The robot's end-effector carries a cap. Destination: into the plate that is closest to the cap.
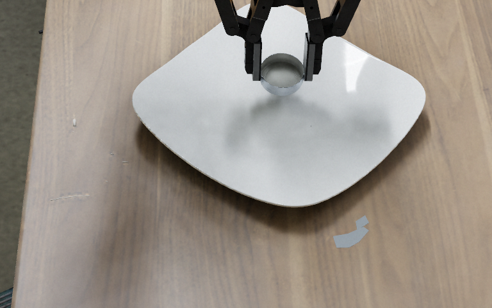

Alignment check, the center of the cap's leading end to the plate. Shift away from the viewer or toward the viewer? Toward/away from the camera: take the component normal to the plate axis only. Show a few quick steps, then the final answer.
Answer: Bottom at (281, 79), plate at (280, 102)
Gap along the axis ≈ 7.2 mm
Pushed straight in, it lands at (280, 85)
Its miss has a component of 16.6 px away from the viewer
Scale that way ≈ 0.79 px/mm
Offset = 16.6 / 0.79 = 21.0 mm
Final answer: Toward
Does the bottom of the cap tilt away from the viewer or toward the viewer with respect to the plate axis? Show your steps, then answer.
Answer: If it were straight, the cap would be seen about 47° from end-on
It's seen about 38° from end-on
Its rear end leans 47 - 38 = 9° toward the viewer, so its bottom points away from the viewer
Final answer: Away
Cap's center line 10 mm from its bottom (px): (281, 72)
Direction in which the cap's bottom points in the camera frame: [-0.05, 0.57, 0.82]
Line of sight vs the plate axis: 46°
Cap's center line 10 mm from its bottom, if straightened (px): (281, 71)
